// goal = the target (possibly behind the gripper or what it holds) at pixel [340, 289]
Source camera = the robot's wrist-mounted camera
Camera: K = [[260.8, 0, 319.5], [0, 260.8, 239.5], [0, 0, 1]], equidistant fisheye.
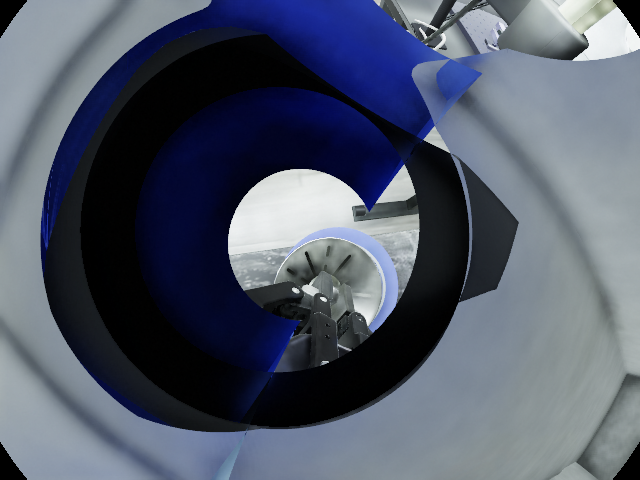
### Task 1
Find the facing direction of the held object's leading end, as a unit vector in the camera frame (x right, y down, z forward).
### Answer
[-0.24, 0.03, 0.97]

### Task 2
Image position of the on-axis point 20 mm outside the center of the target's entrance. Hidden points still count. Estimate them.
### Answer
(344, 290)

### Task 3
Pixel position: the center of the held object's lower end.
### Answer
(324, 291)

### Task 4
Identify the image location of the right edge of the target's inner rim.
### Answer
(383, 287)

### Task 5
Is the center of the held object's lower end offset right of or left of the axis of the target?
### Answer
Left

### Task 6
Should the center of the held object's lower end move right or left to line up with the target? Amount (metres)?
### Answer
Right, 0.014 m

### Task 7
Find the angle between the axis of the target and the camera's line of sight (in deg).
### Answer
10 deg

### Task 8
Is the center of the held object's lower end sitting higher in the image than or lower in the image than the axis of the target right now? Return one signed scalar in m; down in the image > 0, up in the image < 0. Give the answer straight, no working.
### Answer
0.001

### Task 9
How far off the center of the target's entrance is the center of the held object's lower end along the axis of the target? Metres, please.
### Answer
Unclear when looking along the axis: probably 0.000 to 0.018 m. A look from the side would help.

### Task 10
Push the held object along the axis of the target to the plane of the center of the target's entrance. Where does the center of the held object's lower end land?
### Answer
(323, 290)

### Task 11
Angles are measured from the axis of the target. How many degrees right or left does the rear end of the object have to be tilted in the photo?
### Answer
9° left.
